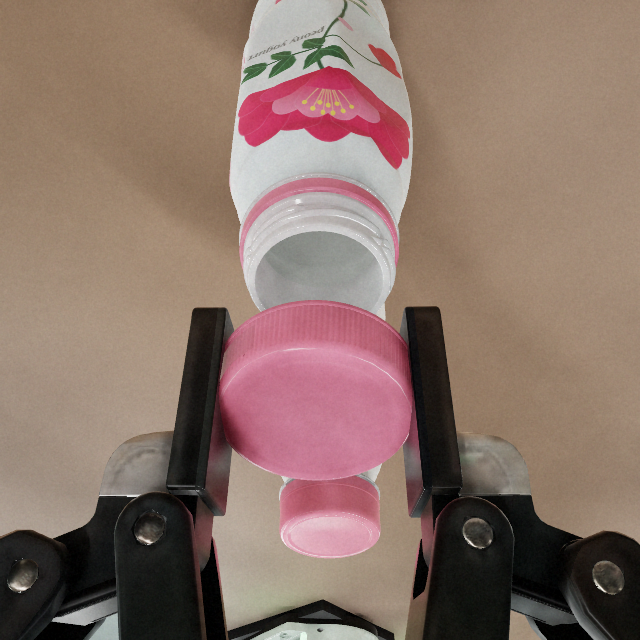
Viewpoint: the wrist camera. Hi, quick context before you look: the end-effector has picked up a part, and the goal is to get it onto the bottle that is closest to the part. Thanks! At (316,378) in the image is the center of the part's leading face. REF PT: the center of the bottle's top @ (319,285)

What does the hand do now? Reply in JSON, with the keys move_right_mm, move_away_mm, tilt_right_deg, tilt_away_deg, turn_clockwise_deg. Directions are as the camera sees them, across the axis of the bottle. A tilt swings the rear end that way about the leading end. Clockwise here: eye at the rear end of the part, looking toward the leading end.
{"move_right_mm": 0.5, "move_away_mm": -3.5, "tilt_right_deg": 1, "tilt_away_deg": 5, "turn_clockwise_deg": 0}
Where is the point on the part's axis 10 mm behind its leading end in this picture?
(315,414)
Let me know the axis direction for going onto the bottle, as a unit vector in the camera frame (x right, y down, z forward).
[0.00, -0.68, 0.74]
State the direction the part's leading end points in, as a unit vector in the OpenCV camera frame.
[0.01, -0.61, 0.79]
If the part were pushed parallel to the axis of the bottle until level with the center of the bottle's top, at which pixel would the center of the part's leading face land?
(317,296)
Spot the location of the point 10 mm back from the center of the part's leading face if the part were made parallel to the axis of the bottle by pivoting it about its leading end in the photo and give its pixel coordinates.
(316,417)
